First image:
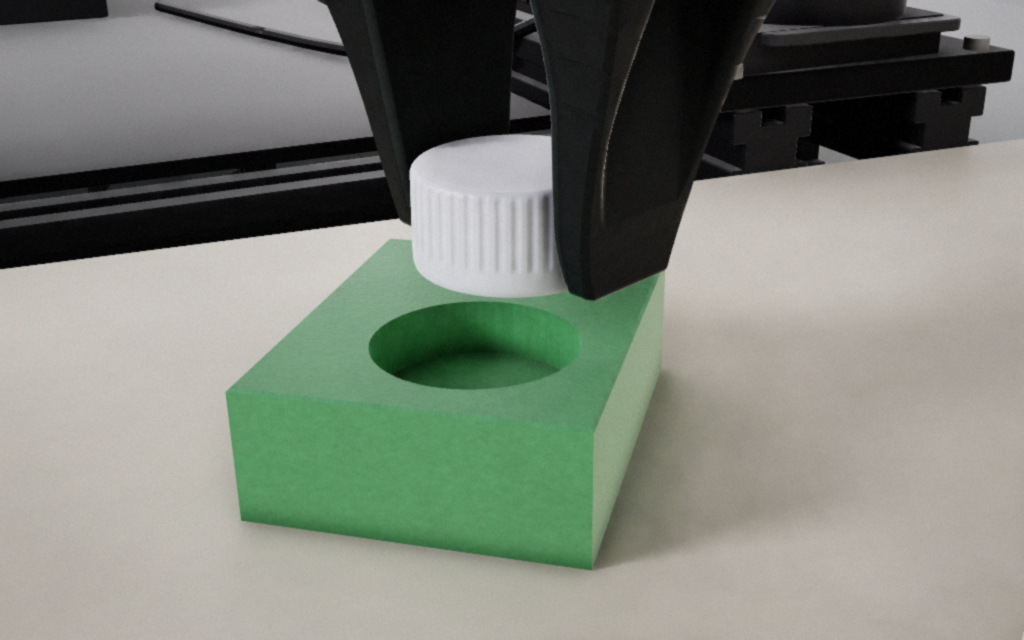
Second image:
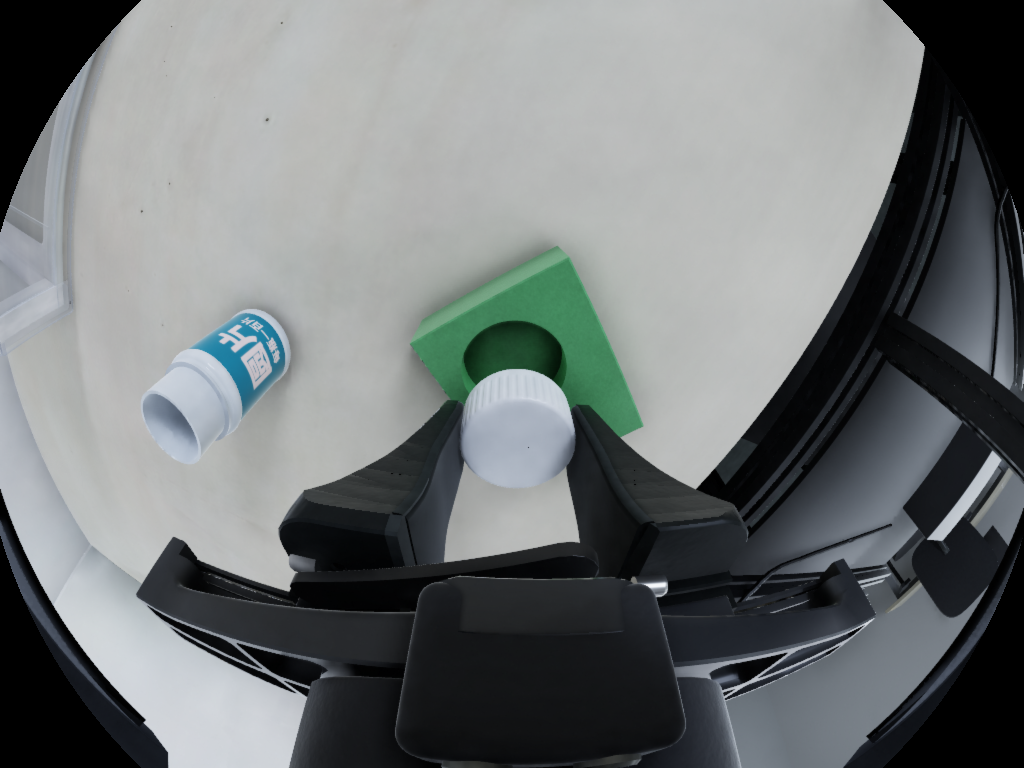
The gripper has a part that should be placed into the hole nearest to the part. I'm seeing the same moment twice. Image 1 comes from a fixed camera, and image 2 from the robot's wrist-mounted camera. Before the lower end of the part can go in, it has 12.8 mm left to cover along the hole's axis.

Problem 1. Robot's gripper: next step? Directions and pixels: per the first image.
Shift the part 7.1 mm left and 7.6 mm towards the camera. Then push it straight in.
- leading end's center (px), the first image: (513, 258)
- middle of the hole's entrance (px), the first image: (475, 341)
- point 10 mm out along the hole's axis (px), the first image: (473, 289)
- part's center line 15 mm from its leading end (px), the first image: (512, 178)
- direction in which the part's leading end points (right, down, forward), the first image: [0.01, 0.91, 0.42]
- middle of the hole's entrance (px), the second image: (514, 370)
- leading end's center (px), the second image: (516, 415)
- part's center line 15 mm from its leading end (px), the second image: (517, 442)
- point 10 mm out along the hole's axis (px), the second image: (515, 384)
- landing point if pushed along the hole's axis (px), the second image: (514, 395)
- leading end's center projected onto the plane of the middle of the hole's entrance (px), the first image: (514, 324)
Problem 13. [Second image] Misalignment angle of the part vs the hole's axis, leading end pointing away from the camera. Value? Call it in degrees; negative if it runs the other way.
1
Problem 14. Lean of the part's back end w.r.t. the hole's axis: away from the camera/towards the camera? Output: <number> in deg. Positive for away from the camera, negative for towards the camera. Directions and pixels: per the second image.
-1
